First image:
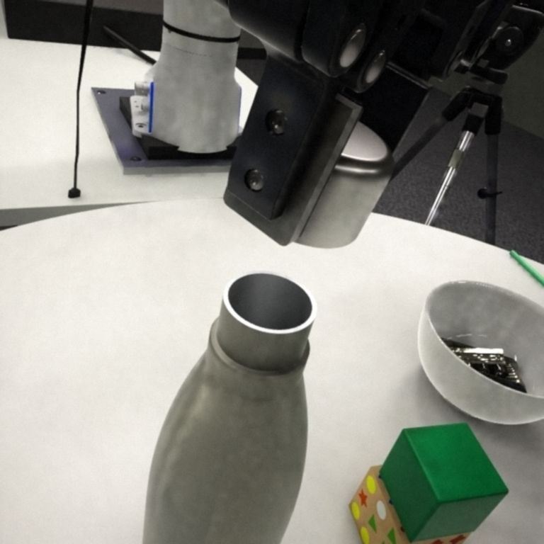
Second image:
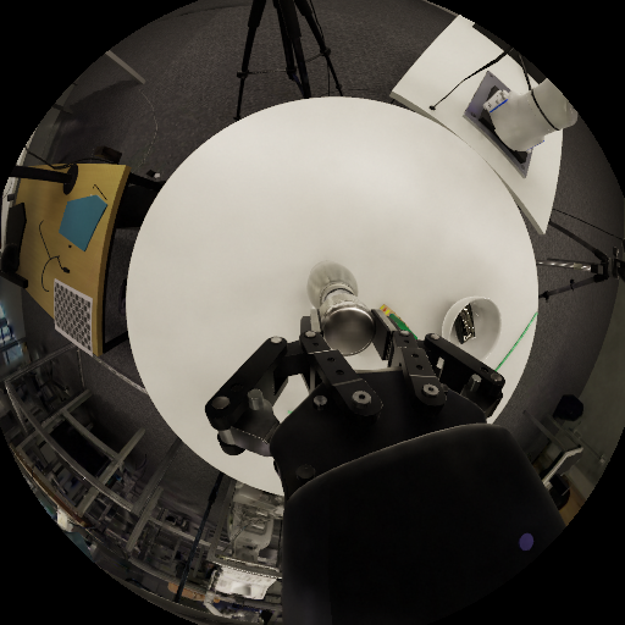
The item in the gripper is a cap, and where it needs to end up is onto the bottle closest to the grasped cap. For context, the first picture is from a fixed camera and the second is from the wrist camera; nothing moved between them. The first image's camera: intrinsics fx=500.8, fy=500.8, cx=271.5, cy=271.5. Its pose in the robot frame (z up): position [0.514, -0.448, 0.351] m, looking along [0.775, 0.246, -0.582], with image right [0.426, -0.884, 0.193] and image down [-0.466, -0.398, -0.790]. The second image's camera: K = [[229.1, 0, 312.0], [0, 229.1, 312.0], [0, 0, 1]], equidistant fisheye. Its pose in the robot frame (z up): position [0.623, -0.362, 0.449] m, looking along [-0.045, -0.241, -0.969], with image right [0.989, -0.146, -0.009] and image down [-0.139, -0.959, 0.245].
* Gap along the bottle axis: 36.6 mm

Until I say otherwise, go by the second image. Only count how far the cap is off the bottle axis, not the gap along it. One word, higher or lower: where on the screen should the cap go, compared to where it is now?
higher

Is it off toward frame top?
No
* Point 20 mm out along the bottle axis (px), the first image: (282, 251)
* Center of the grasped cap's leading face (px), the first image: (294, 209)
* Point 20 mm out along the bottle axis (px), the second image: (342, 310)
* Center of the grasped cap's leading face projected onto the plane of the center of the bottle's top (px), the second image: (337, 306)
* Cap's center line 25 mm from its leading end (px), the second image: (349, 332)
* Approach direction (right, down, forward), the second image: [0.01, -0.25, 0.97]
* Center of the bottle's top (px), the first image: (270, 299)

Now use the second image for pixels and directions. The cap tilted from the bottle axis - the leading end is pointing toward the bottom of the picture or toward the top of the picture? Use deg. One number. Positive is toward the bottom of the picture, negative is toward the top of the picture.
-8

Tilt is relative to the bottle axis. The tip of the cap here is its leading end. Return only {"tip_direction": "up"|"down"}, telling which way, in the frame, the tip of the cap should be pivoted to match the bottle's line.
{"tip_direction": "down"}
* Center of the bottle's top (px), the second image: (340, 305)
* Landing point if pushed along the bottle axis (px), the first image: (270, 304)
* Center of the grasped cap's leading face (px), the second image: (342, 317)

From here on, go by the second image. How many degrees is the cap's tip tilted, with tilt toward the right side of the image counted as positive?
-4°

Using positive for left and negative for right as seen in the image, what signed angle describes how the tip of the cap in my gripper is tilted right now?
4°
